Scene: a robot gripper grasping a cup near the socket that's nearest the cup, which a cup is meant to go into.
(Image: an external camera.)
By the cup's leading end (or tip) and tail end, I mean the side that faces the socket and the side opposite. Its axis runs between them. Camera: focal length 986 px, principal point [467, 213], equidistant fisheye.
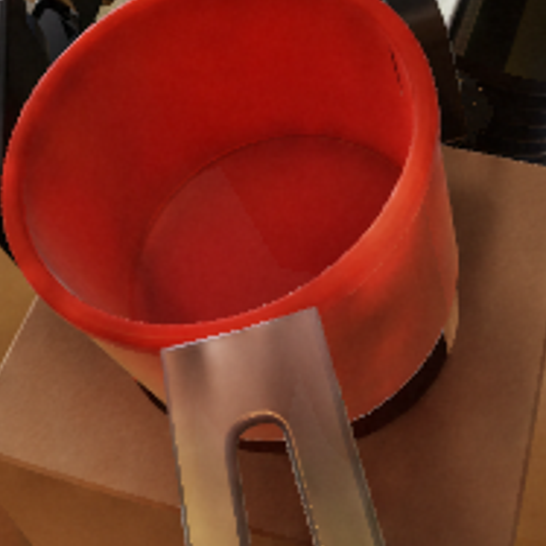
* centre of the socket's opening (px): [286, 298]
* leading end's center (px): [284, 274]
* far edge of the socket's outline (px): [276, 171]
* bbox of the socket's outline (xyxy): [117, 171, 456, 453]
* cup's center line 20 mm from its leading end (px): [243, 201]
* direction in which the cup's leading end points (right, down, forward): [0.09, 0.50, 0.86]
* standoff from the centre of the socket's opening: 7.8 mm
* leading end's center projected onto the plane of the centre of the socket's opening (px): [286, 306]
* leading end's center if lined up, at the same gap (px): [283, 266]
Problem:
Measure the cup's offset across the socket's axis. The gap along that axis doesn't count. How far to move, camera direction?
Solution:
1.4 mm away from the camera.
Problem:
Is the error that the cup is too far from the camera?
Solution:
No
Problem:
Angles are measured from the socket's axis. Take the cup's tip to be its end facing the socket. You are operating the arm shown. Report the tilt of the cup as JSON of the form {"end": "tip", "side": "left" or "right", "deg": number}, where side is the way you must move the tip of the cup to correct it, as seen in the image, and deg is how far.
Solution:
{"end": "tip", "side": "left", "deg": 12}
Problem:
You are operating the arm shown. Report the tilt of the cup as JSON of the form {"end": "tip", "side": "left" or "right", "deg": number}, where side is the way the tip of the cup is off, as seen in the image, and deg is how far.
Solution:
{"end": "tip", "side": "right", "deg": 12}
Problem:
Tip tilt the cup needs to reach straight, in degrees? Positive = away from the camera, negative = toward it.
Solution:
-8°
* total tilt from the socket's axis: 15°
